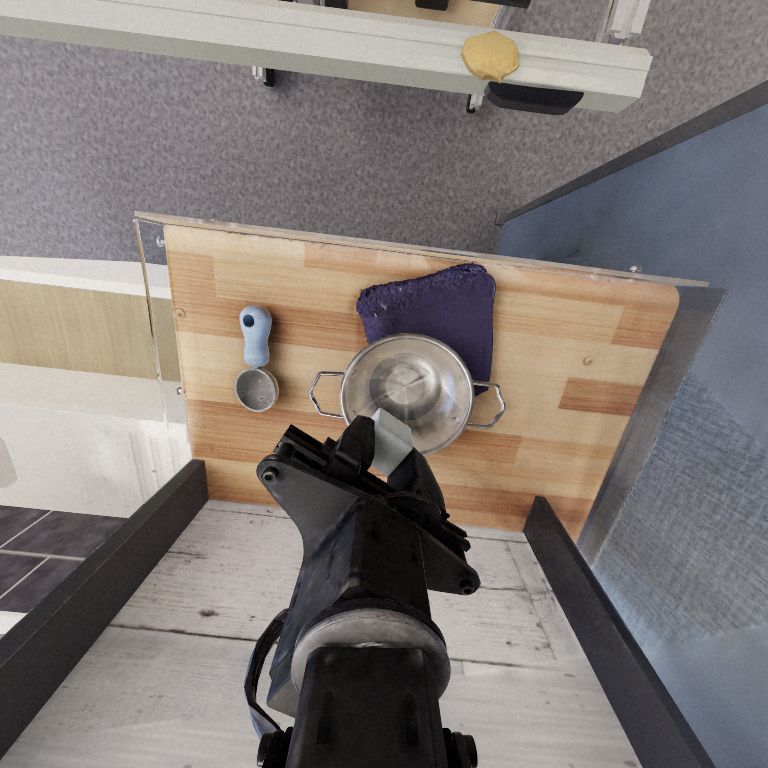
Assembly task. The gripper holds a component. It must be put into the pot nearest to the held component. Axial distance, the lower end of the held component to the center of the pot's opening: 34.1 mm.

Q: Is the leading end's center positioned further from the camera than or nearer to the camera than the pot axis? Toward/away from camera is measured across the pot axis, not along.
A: Further

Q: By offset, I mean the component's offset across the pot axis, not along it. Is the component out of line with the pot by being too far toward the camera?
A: No

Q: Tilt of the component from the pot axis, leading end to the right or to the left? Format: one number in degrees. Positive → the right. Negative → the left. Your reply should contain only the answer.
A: 0

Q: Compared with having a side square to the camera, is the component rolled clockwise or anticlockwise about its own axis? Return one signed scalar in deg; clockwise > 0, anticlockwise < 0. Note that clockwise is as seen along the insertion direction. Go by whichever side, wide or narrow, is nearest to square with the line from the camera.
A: +34

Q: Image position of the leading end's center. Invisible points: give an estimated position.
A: (384, 431)

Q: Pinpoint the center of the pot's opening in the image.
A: (406, 401)

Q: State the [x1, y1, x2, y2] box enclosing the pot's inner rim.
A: [345, 339, 469, 455]

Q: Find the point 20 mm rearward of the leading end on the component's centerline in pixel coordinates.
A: (383, 448)

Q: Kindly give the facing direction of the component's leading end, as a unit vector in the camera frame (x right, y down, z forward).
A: [0.02, -0.33, 0.94]

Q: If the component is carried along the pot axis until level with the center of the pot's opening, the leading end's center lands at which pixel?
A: (385, 408)

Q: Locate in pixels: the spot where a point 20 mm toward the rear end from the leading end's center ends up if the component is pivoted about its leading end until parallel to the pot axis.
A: (383, 448)
